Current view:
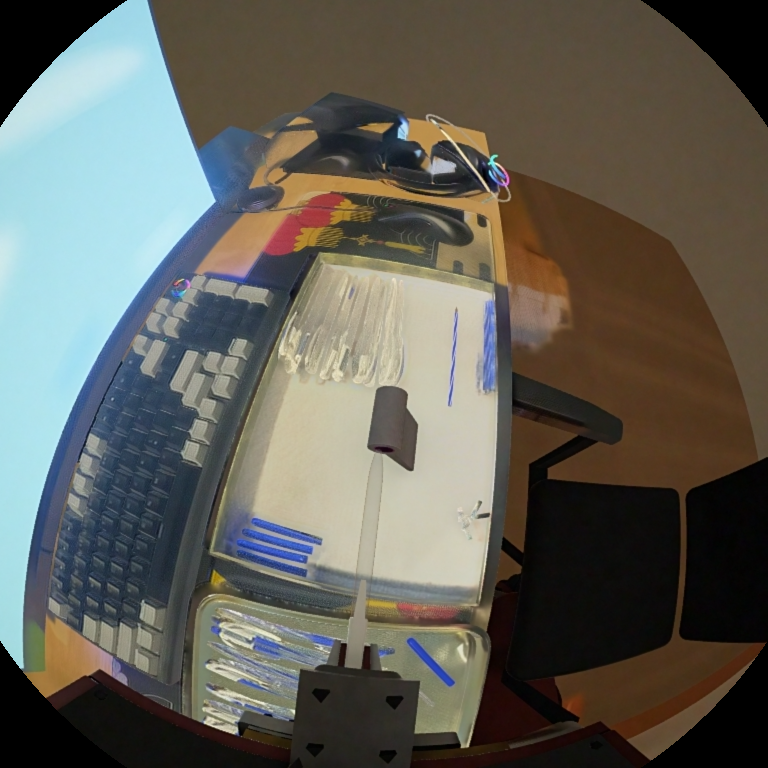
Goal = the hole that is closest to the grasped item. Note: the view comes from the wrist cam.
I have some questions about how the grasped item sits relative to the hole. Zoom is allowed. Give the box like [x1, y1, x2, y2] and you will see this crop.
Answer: [330, 410, 430, 510]
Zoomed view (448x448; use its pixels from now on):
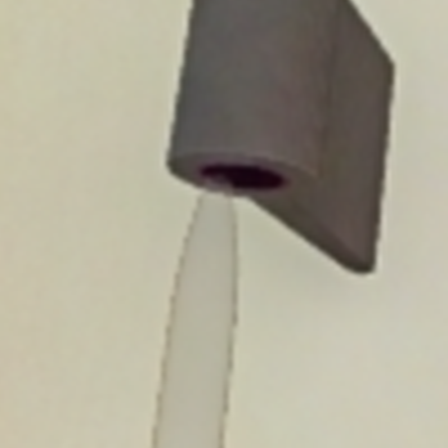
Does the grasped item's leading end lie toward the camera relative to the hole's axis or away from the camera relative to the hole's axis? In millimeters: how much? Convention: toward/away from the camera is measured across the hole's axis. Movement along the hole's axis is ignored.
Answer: Hard to tell from this view: probably between 13.0 mm toward and 3.0 mm toward. A closer look or another angle would help.
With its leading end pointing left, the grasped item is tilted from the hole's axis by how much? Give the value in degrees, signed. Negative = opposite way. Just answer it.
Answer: 1
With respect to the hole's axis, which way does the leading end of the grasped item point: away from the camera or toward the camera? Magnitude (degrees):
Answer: Away, 11°
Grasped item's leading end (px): [218, 181]
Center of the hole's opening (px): [243, 177]
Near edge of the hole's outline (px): [245, 165]
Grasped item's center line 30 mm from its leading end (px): [194, 386]
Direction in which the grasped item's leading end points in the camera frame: [0.10, -0.77, 0.63]
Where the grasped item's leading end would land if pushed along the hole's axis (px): [221, 164]
